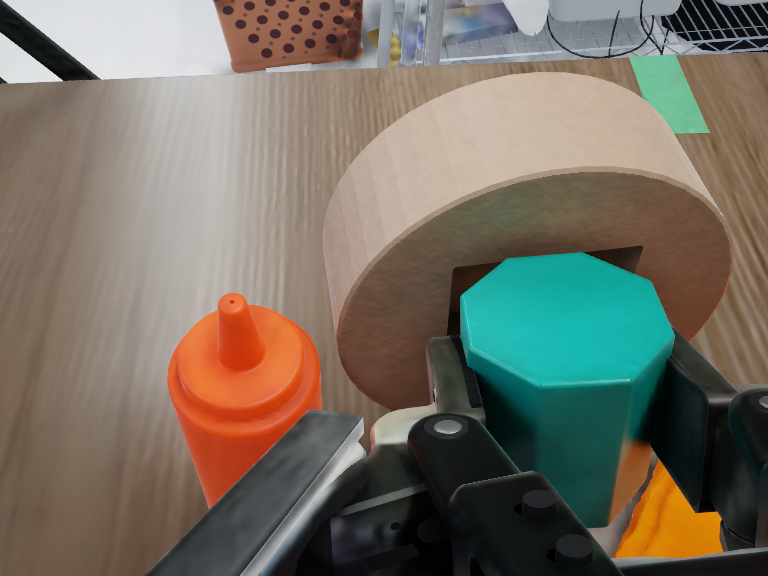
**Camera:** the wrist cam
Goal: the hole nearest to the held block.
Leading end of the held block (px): (539, 328)
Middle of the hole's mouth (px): (535, 320)
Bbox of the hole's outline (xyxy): [442, 245, 644, 385]
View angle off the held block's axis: 42.1°
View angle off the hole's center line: 54.9°
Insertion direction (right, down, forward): [-0.15, -0.75, 0.64]
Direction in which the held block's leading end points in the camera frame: [-0.05, -0.60, 0.80]
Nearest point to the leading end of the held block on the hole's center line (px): (545, 351)
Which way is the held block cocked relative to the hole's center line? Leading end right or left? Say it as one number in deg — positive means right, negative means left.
1.1
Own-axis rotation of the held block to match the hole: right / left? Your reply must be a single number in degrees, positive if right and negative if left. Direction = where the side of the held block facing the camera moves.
2.0
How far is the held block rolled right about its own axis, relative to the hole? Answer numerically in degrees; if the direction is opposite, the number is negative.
-2.0
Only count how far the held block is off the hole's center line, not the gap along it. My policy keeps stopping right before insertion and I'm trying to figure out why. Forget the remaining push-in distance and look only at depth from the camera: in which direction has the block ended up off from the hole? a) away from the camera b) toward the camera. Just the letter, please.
b
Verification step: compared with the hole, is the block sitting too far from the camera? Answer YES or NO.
NO
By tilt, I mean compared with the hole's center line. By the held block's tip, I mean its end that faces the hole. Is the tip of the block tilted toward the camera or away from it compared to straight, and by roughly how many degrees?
Away from the camera, 13.4°
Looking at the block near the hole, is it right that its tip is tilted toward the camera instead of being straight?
No
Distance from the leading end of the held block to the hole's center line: 9 mm
